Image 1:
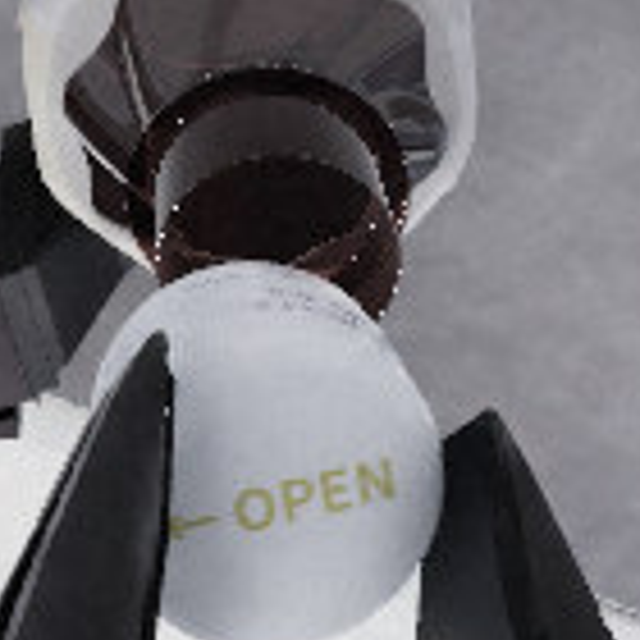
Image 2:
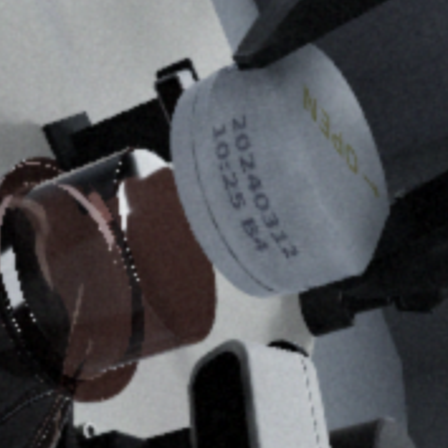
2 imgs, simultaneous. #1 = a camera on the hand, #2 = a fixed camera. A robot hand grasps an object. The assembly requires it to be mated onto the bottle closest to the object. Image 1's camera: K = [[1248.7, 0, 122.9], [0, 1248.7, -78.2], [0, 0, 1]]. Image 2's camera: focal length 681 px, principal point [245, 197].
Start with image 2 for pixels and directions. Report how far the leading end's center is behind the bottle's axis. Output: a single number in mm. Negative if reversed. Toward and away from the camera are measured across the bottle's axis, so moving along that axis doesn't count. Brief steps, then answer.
Image 2: leading end at [240, 187], bottle at [172, 242]
Image 1: leading end at [244, 408], bottle at [277, 265]
Let g be the gap along the axis, d the offset away from image 2's camera, and s the offset downward in image 2
s ≈ -3.6 mm
In image 2 it looks 10.8 mm out along the axis: 0.92 g + 0.38 d + 0.01 s = 10.8
In image 1 it looks -5.5 mm across the axis (right is positive): -0.7 d - 0.71 s = -5.5
Solving: g = 7.0 mm, d = 11.5 mm
Final answer: 11.5

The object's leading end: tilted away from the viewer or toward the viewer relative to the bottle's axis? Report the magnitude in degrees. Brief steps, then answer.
If it were straight, the object would be seen about 74° from end-on
It's seen about 62° from end-on
Its rear end leans 74 - 62 = 12° toward the viewer, so its leading end points away from the viewer
Final answer: Away, 12 degrees

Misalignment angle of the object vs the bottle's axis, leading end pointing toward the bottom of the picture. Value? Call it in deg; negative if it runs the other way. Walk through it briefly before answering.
Leading end at [240, 187]
10 mm back along its center line: [306, 164]
If it were straight, that would be at [310, 162]
The difference has a component of 1.0 px toward the bottom of the picture
At about 7.86 px/mm, that's 1.0 / 7.86 = 0.1 mm
Its rear end leans asin(0.1 / 10) = 1° that way, so its leading end points toward the top of the picture
Final answer: -1
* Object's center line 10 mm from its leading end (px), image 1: [265, 466]
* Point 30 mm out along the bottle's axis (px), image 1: [315, 488]
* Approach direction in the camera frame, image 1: [0.02, -0.31, 0.95]
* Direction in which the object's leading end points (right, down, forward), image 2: [-0.84, 0.29, 0.47]
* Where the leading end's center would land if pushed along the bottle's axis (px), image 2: [193, 204]
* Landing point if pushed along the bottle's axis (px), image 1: [239, 362]
